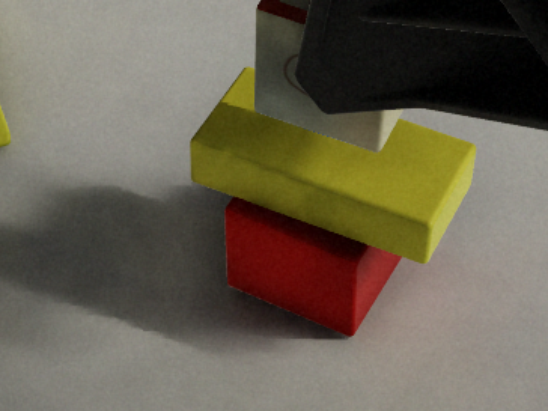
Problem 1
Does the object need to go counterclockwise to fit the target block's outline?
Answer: No

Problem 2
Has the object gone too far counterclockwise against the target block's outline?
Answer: Yes

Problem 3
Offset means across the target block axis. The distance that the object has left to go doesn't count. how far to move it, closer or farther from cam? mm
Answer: farther, 3 mm

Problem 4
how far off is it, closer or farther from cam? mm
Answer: closer, 3 mm

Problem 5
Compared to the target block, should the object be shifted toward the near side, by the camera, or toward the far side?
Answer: Toward the far side, 3 mm.

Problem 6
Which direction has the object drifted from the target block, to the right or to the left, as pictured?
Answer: It has drifted to the right.

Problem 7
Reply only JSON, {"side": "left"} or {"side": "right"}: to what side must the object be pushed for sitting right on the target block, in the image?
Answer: {"side": "left"}

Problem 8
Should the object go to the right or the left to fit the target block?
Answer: It should go to the left.
